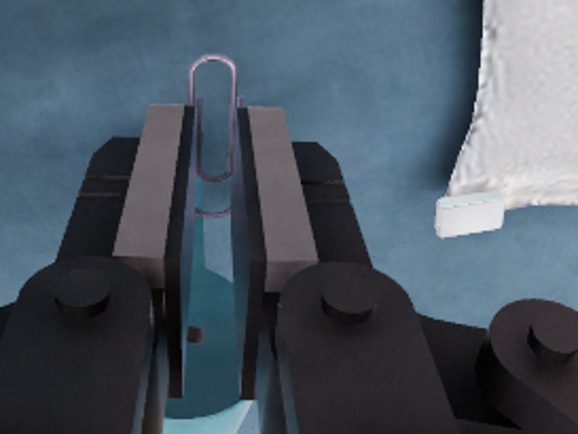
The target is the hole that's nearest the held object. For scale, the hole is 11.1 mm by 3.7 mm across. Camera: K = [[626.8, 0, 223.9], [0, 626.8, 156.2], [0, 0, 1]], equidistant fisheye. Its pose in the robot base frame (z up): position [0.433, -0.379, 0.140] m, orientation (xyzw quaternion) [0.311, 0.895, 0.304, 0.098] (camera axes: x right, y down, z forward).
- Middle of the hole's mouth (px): (172, 332)
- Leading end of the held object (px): (213, 218)
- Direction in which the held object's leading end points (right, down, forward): [-0.03, 0.86, 0.50]
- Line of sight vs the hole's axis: 37.1°
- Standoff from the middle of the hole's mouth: 25 mm
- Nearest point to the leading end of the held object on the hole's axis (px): (197, 239)
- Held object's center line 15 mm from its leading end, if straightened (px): (233, 146)
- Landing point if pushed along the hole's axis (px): (187, 311)
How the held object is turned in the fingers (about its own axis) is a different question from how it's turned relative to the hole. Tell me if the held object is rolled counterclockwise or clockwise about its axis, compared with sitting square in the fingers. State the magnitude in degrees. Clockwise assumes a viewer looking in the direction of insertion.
4.7° counterclockwise
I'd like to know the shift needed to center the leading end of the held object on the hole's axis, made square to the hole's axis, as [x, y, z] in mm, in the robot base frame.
[1.7, -2.0, 5.4]
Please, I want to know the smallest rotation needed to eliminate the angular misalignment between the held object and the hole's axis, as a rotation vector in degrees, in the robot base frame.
[-5, 6, -11]
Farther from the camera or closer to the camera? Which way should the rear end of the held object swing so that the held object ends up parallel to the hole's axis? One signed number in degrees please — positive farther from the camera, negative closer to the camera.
-5.3
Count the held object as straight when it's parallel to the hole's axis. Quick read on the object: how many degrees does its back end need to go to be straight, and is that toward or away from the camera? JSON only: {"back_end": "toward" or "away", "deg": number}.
{"back_end": "toward", "deg": 5.3}
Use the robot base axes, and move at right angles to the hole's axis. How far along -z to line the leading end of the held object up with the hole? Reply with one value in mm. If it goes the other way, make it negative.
-5
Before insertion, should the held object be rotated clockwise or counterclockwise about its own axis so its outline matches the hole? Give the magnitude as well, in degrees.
3.8° clockwise
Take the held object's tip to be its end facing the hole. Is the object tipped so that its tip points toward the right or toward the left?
Its tip points toward the right.
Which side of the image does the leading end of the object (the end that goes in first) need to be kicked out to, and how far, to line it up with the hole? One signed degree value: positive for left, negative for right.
11.6°
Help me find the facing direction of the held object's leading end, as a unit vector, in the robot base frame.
[0.63, 0.76, 0.12]
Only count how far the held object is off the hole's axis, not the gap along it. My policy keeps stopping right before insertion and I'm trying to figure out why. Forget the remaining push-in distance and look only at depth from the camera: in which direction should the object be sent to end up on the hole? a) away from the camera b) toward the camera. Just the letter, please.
b
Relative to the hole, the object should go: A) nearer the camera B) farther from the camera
A
